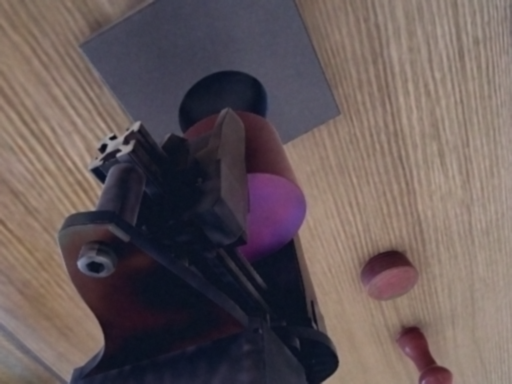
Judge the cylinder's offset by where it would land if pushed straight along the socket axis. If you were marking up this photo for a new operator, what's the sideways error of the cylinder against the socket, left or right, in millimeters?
Left, 4 mm
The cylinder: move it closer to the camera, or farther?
Farther
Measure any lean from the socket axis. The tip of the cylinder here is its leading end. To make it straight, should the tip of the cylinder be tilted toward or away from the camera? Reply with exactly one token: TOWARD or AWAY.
AWAY
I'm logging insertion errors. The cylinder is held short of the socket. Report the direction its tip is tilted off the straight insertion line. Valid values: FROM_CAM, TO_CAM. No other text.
TO_CAM
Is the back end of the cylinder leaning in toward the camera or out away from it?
away
